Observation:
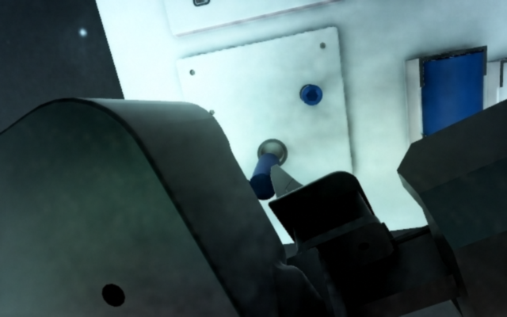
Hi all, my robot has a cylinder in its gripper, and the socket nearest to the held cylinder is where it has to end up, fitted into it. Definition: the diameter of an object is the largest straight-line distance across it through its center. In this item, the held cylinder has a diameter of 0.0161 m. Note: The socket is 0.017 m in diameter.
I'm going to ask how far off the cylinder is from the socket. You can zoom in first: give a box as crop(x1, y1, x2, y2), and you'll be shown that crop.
crop(220, 110, 320, 210)
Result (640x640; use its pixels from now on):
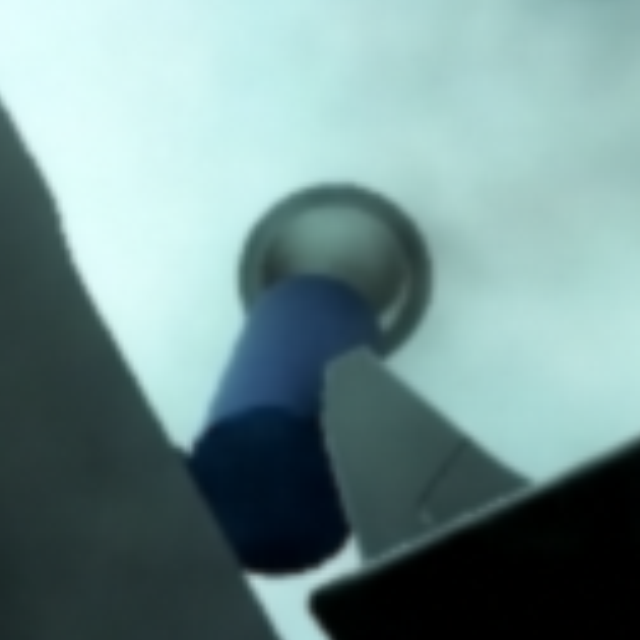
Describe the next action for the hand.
Swing the cylinder's rear end 3 degrees right, pivoting on its leading end. Move the cylinder 2.4 mm right and 6.6 mm toward the top of the picture. Then push it straight in.
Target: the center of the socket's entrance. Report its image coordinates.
(334, 279)
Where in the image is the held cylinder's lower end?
(312, 341)
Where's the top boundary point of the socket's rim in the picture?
(336, 205)
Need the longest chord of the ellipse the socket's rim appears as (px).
151 px
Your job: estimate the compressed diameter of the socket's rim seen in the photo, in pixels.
144 px
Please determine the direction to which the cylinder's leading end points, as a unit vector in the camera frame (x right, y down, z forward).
[0.12, -0.26, 0.96]
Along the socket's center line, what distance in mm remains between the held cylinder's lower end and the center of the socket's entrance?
Can't tell exactly from nearly end-on: probably 0 to 12 mm. A side view would help.
